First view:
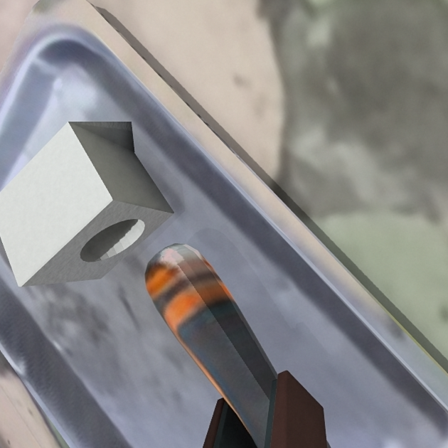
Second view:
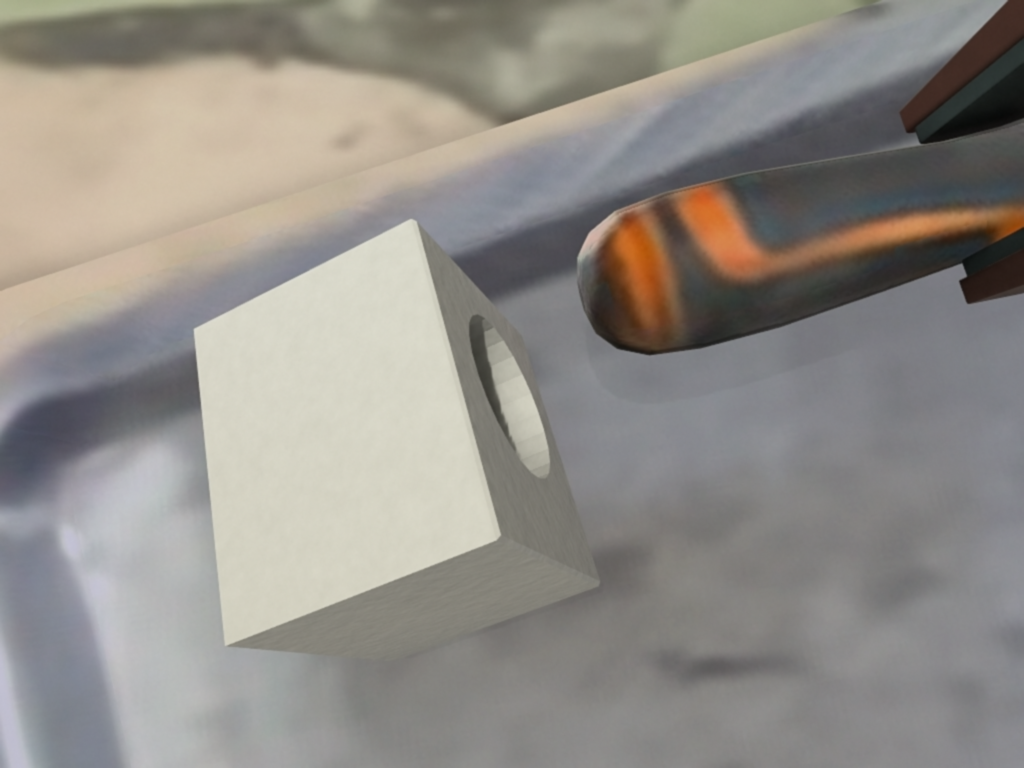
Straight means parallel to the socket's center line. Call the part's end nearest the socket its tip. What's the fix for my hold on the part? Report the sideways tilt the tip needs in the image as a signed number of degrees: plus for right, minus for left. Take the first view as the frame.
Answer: 4°

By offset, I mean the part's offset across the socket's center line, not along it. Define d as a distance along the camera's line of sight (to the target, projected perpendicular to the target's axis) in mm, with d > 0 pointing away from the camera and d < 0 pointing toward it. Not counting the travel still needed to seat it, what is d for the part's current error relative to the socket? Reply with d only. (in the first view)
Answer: -4

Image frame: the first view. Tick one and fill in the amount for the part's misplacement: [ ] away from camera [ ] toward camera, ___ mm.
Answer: Toward camera, 4 mm

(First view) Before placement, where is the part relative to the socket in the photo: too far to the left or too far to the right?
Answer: It's too far to the right.

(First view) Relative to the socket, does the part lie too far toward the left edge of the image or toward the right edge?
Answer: It lies too far toward the right edge.

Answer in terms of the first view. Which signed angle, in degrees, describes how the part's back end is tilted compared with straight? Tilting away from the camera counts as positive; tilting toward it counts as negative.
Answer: +14°

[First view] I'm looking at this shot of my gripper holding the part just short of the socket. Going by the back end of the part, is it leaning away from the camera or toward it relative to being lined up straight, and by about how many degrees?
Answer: Away from the camera, 14°
